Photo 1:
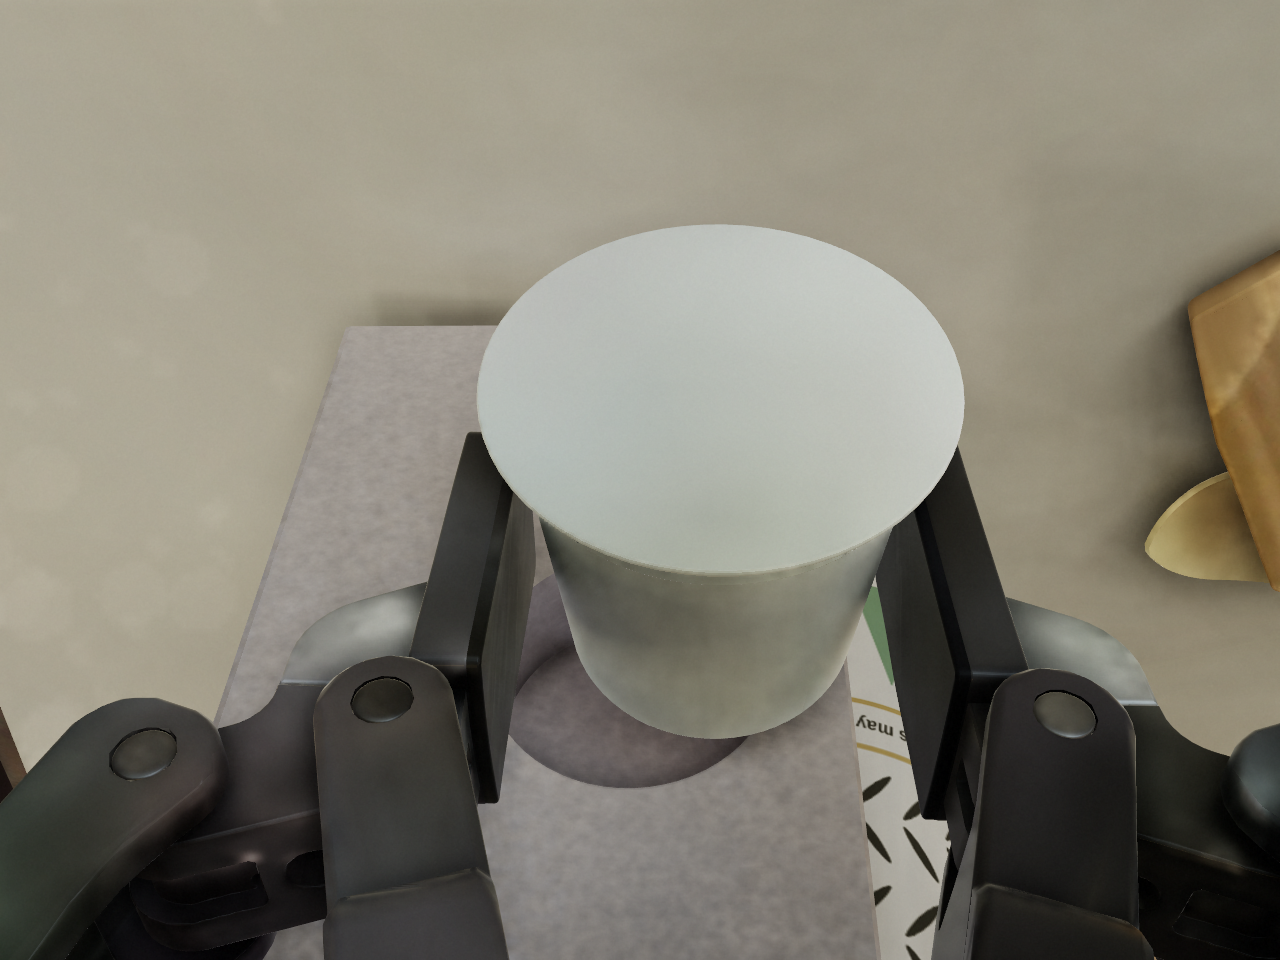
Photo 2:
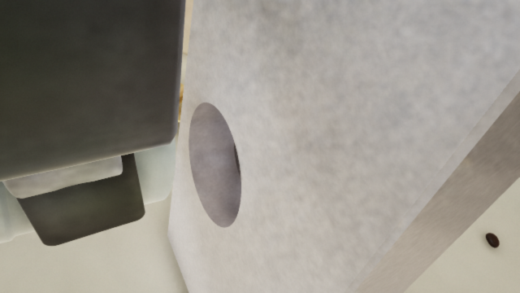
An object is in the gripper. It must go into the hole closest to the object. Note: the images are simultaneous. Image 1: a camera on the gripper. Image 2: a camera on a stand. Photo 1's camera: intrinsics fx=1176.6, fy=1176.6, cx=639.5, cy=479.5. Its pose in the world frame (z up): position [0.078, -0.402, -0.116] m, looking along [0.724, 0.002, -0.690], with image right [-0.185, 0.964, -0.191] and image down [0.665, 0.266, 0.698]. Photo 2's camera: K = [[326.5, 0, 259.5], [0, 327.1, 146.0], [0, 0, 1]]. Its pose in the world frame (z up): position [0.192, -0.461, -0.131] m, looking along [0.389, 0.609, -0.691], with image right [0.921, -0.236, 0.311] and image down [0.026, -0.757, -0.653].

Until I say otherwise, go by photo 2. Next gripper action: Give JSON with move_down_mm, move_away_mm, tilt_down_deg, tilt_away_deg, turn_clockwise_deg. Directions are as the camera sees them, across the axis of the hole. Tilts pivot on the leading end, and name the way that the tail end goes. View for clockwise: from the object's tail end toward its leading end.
{"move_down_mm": 10.2, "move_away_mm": -5.9, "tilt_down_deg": 4, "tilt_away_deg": 3, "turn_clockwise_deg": 0}
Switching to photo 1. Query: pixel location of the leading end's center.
(710, 613)
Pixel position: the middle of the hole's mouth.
(631, 660)
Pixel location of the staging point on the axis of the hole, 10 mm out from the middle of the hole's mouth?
(628, 617)
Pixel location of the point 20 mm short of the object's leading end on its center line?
(713, 520)
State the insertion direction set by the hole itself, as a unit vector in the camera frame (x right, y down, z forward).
[0.03, 0.71, 0.71]
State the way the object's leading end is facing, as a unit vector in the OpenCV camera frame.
[0.03, 0.64, 0.77]
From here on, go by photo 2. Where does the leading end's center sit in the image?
(155, 142)
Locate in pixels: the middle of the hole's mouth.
(211, 165)
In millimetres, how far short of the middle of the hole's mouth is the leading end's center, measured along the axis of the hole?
15.2 mm
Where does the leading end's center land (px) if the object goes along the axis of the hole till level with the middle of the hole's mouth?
(200, 136)
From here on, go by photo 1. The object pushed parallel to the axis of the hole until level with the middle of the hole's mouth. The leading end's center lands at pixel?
(709, 680)
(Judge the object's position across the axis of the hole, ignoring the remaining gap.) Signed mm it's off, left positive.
-11.2 mm
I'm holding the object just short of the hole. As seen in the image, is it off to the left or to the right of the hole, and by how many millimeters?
To the right, 11.2 mm
